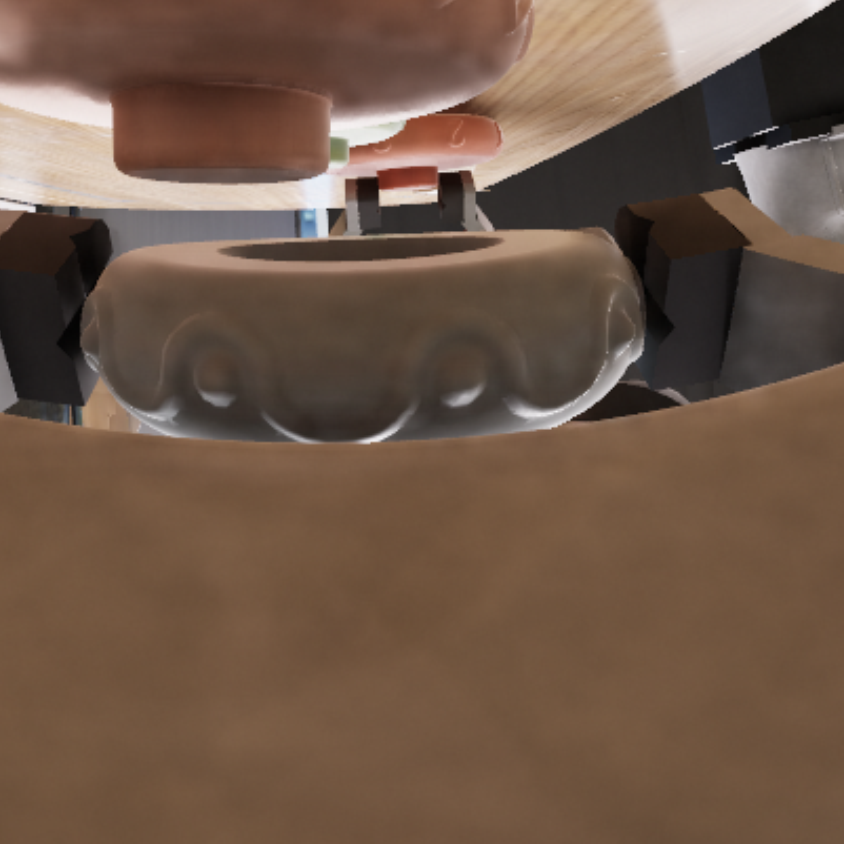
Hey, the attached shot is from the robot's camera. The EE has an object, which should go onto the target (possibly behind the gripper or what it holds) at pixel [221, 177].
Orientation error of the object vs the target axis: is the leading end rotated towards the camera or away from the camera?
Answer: towards

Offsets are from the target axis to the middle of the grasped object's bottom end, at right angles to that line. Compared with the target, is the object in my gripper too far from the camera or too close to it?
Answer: It's too close to the camera.

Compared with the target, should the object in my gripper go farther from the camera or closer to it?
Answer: It should go farther from the camera.
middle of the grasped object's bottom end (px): (360, 248)
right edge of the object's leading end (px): (592, 227)
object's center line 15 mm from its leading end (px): (366, 374)
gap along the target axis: 8.9 mm
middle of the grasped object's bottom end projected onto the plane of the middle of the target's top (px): (356, 171)
